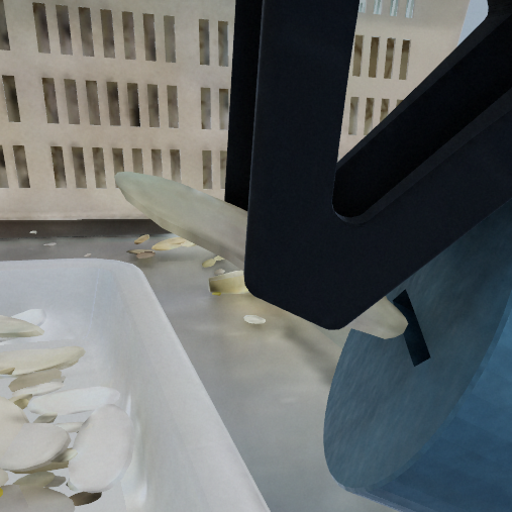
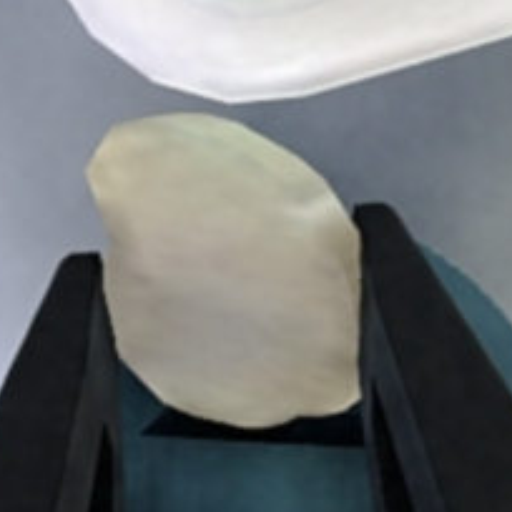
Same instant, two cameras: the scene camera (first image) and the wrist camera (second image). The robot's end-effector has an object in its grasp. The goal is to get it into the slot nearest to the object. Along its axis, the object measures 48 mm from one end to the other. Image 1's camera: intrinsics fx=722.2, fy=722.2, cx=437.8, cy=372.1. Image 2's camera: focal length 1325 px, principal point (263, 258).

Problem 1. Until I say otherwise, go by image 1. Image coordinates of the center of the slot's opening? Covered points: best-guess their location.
(409, 326)

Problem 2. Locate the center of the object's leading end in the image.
(403, 322)

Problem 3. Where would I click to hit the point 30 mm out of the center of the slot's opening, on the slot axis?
(245, 239)

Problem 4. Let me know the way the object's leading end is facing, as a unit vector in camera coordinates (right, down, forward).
[0.78, 0.37, 0.51]

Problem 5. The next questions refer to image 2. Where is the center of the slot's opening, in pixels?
(270, 426)

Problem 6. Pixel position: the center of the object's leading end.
(269, 420)

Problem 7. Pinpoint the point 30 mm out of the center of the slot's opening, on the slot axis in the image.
(251, 257)

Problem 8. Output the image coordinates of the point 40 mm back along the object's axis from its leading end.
(196, 178)

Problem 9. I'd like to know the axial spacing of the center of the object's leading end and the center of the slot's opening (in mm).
1 mm

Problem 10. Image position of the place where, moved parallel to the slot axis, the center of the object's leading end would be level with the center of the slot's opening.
(270, 426)

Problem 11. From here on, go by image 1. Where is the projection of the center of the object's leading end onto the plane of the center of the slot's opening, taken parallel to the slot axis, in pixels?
(409, 326)

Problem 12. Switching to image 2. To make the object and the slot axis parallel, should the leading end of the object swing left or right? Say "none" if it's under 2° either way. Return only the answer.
Left

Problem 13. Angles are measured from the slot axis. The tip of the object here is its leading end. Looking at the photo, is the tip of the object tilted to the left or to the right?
To the right.
